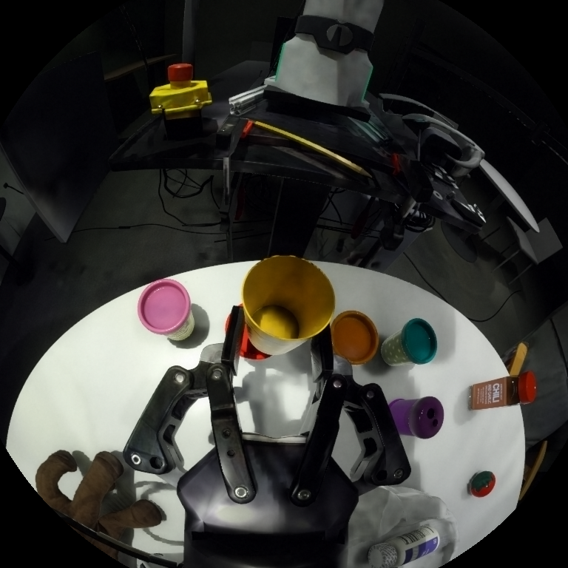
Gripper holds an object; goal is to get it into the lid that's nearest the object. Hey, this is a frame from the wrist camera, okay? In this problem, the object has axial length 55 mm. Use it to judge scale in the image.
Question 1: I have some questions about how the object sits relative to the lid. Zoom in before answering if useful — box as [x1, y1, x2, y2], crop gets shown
[210, 290, 340, 420]
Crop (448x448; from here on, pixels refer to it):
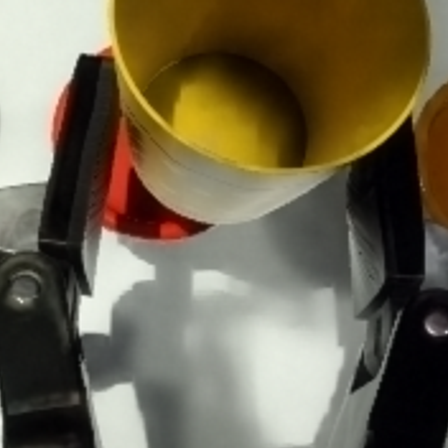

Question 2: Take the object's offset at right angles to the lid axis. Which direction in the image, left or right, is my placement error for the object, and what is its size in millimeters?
Right, 12.5 mm

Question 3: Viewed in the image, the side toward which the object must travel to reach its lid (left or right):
Left

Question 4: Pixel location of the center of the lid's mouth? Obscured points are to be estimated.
(159, 133)

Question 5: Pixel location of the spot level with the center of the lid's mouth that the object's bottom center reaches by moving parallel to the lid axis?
(205, 166)

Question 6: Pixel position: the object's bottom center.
(218, 136)

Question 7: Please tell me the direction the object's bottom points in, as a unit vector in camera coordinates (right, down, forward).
[-0.19, 0.49, 0.85]

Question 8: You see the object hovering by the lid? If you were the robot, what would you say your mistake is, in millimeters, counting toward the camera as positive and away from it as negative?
+4.3 mm

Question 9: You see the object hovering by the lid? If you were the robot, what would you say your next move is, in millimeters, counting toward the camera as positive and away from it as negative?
-4.3 mm

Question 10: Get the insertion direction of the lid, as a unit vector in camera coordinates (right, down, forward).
[-0.17, 0.46, 0.87]

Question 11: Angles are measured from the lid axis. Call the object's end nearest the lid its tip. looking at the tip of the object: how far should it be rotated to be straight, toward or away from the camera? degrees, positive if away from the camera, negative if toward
+3°

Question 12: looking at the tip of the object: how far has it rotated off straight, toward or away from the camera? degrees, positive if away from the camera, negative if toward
-3°

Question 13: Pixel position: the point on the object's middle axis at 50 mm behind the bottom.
(270, 29)

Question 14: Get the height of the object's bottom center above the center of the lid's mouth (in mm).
26.3 mm

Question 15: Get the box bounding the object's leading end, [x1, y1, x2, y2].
[126, 53, 307, 225]
